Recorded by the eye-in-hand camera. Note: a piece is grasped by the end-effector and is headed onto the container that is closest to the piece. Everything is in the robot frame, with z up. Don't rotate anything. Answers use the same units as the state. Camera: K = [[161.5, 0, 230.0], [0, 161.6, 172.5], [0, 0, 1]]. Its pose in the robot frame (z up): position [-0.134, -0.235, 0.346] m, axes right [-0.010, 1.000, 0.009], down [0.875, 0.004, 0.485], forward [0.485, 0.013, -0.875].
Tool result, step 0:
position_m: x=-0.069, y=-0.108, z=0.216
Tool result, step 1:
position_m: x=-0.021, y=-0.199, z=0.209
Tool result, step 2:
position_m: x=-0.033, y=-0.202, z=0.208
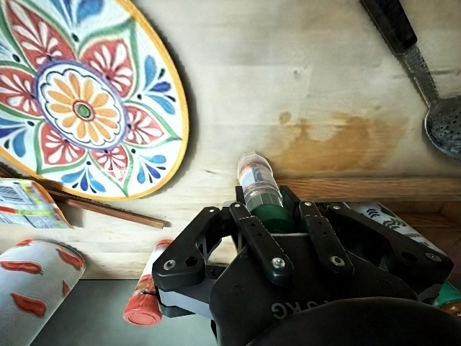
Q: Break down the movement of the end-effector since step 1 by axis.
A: x=-0.012, y=-0.003, z=-0.001

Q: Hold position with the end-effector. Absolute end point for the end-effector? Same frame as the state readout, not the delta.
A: x=-0.033, y=-0.202, z=0.208

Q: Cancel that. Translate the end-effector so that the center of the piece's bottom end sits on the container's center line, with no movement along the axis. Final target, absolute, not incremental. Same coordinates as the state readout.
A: x=-0.031, y=-0.201, z=0.208
